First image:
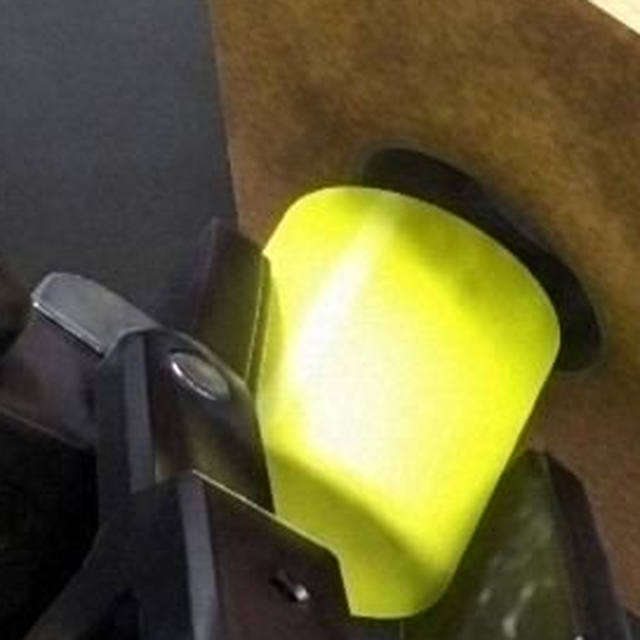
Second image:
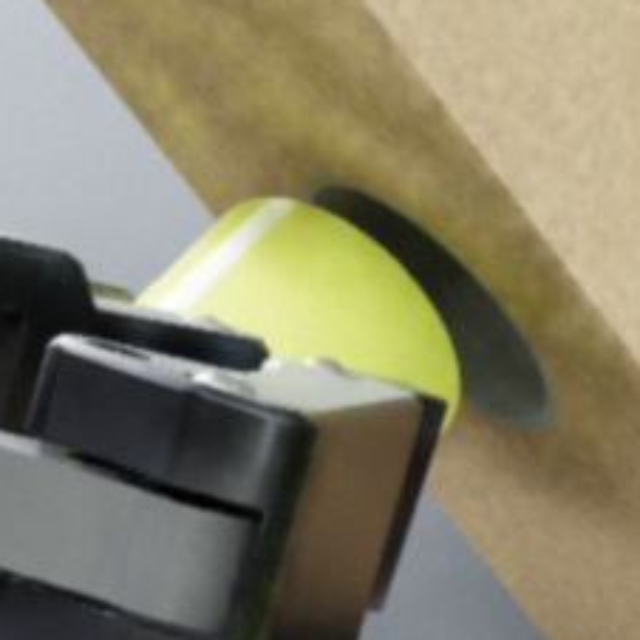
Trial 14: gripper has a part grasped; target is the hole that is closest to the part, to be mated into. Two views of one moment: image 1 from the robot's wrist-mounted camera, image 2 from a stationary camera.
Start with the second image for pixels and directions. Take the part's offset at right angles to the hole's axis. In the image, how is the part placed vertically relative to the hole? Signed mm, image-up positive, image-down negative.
+5.3 mm
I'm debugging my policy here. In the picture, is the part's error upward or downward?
Upward
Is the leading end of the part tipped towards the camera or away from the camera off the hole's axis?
Away
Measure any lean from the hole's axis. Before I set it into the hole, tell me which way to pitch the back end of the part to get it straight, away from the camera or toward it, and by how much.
Away from the camera by 16°
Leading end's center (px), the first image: [418, 289]
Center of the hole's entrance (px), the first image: [478, 263]
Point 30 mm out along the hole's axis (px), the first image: [289, 469]
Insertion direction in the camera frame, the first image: [0.63, -0.67, 0.40]
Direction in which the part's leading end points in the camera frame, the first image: [0.40, -0.74, 0.55]
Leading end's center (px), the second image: [334, 322]
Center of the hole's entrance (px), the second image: [428, 303]
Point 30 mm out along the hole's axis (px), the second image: [224, 507]
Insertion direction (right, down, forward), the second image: [0.66, -0.67, 0.34]
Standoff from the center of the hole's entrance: 8.6 mm
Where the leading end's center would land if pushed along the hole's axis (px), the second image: [393, 264]
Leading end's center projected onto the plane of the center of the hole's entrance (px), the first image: [471, 232]
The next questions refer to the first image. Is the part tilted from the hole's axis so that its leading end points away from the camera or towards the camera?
Away
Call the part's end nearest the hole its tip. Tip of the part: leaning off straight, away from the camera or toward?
Away
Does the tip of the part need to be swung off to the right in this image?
Yes.
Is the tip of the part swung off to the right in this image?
No.
